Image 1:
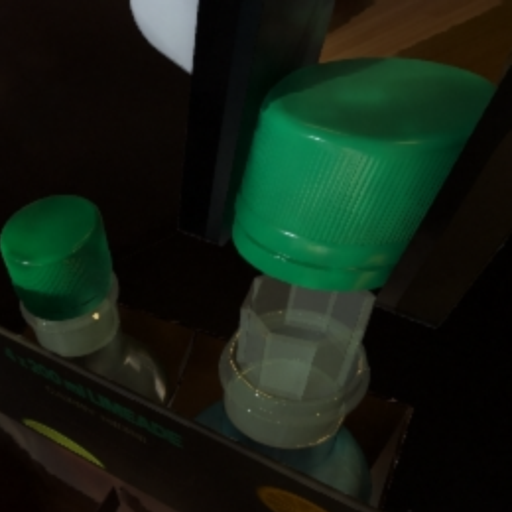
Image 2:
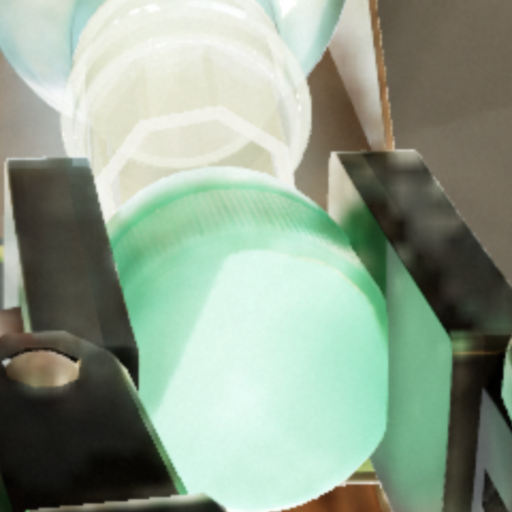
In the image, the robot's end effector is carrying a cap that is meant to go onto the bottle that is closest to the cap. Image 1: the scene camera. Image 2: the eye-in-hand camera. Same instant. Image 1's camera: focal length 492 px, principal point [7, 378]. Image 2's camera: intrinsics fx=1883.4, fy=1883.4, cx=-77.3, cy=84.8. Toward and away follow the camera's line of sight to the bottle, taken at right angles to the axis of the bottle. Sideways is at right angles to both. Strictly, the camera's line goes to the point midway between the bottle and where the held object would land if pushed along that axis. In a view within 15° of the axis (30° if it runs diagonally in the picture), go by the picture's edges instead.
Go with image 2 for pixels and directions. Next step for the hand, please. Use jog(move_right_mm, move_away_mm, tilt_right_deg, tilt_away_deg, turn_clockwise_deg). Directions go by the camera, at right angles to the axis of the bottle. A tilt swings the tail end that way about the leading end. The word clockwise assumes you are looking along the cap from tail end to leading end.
jog(-0.2, -1.9, -6, 9, 0)
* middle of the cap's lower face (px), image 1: [321, 237]
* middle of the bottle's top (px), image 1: [305, 302]
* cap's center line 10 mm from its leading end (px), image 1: [347, 172]
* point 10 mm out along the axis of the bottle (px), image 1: [316, 259]
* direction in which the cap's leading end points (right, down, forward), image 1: [0.14, 0.64, 0.76]
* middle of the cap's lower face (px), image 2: [215, 295]
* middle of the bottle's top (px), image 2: [197, 199]
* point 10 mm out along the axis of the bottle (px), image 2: [204, 246]
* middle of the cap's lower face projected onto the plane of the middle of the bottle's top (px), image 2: [202, 215]
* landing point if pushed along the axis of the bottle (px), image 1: [303, 310]
